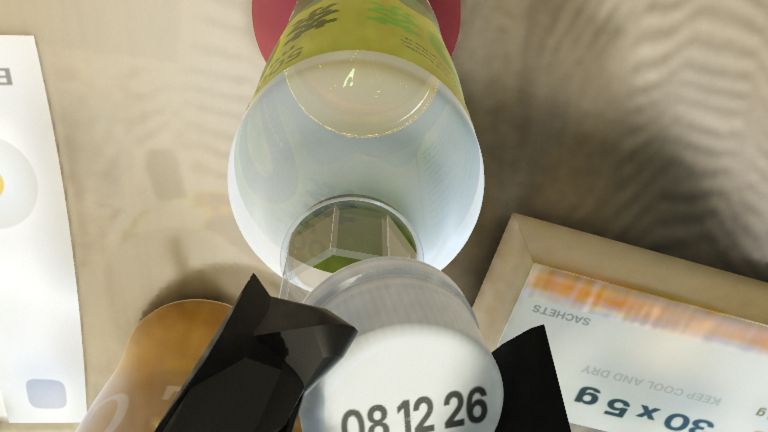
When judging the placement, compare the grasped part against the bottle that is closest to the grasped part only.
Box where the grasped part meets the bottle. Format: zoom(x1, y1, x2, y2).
zoom(230, 92, 570, 432)
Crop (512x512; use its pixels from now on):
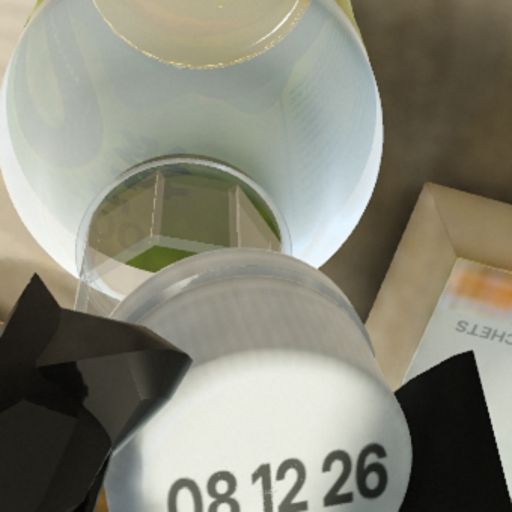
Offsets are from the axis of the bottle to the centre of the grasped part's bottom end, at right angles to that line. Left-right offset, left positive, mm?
-5.9 mm
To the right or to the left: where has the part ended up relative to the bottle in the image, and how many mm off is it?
To the right, 5.9 mm
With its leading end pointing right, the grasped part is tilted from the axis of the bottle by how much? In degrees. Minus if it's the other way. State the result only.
-10
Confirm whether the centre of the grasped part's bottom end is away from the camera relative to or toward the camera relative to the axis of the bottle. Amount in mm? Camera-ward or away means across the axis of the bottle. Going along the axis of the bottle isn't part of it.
0.3 mm toward
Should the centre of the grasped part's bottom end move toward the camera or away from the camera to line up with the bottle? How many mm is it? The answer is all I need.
0.3 mm away
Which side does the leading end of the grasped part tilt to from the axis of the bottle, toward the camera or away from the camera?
Away
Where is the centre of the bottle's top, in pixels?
[176, 331]
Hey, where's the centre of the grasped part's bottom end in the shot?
[226, 372]
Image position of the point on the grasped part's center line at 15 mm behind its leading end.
[254, 452]
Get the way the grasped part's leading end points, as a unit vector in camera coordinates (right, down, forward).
[-0.19, -0.39, 0.90]
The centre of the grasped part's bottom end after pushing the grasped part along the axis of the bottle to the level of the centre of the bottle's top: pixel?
[226, 330]
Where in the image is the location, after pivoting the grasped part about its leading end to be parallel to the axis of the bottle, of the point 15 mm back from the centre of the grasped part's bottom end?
[228, 459]
